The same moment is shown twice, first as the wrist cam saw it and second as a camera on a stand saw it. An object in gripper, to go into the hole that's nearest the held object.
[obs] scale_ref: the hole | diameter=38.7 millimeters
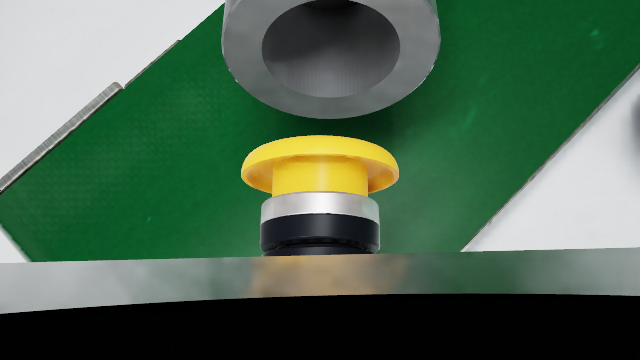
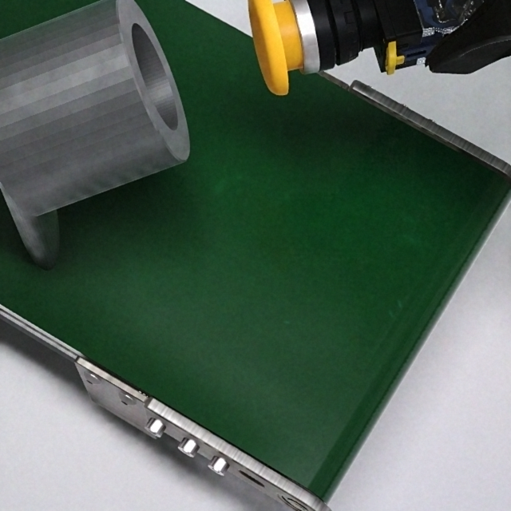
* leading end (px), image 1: [319, 156]
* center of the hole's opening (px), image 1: [330, 52]
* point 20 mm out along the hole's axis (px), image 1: [331, 108]
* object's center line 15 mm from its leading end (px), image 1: [319, 216]
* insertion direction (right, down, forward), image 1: [0.00, -0.84, 0.54]
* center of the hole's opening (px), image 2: [155, 77]
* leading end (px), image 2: [257, 42]
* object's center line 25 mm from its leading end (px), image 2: [330, 25]
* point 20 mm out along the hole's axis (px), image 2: [209, 56]
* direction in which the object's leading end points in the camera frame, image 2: [-0.97, 0.24, -0.07]
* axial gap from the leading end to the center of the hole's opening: 37.6 mm
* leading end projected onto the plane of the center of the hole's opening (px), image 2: [154, 81]
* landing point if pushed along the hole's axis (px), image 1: [319, 44]
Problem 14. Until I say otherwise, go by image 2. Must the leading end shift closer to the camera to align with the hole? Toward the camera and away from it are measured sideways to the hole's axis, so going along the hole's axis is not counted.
no
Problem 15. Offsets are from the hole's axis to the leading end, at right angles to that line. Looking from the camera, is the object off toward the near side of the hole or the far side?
Near side
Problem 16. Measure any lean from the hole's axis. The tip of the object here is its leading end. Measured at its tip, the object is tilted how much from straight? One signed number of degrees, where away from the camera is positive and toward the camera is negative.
-14°
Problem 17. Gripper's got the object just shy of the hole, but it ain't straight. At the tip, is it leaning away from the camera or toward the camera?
Toward
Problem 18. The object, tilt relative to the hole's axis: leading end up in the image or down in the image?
up
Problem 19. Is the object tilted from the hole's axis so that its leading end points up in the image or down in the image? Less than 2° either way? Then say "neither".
up
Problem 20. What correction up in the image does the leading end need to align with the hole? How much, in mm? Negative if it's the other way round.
1.4
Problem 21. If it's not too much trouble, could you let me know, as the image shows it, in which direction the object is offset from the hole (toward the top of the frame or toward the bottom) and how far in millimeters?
Toward the bottom of the frame, 1.4 mm
